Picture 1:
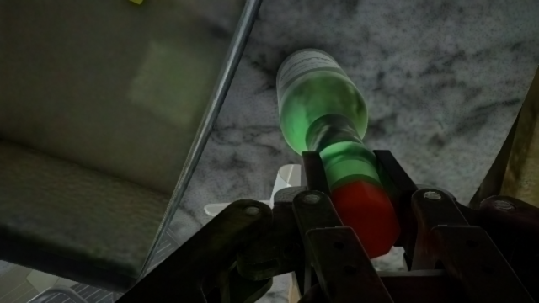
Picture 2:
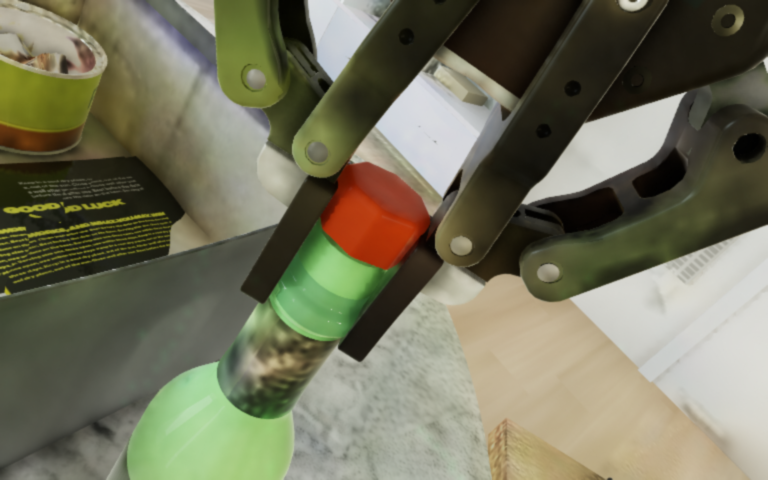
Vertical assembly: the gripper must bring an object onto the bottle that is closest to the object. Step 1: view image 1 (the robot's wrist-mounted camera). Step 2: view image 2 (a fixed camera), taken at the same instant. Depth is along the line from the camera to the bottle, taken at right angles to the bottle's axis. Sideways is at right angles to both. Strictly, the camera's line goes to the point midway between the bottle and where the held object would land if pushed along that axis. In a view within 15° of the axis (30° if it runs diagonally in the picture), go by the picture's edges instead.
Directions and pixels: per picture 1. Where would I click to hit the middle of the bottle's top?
x=355, y=201
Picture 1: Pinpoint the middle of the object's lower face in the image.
x=357, y=211
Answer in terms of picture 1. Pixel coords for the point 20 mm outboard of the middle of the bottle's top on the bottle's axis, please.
x=367, y=234
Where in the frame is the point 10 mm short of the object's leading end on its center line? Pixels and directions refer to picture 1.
x=363, y=227
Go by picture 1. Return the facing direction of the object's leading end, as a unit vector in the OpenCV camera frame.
[-0.01, -0.40, 0.92]
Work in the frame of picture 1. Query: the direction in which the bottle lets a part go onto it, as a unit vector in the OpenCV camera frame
[-0.01, -0.41, 0.91]
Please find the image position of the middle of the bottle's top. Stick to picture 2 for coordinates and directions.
x=357, y=236
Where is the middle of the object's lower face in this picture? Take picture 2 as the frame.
x=361, y=233
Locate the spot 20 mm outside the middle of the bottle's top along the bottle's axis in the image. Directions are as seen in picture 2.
x=399, y=174
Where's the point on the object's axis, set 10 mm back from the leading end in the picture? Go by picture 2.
x=383, y=202
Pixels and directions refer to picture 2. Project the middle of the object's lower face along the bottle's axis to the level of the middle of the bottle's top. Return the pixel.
x=356, y=241
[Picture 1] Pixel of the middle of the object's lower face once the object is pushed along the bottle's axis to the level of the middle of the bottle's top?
x=355, y=207
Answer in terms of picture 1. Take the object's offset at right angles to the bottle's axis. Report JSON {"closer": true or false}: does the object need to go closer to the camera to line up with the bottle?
{"closer": true}
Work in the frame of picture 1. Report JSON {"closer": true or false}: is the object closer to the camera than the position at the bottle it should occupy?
{"closer": false}
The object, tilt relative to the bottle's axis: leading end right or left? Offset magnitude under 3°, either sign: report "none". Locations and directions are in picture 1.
none
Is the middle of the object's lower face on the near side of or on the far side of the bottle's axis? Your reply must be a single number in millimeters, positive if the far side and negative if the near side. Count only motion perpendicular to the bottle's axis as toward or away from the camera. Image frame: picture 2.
-2.4
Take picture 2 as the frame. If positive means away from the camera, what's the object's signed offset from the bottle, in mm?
-2.4 mm
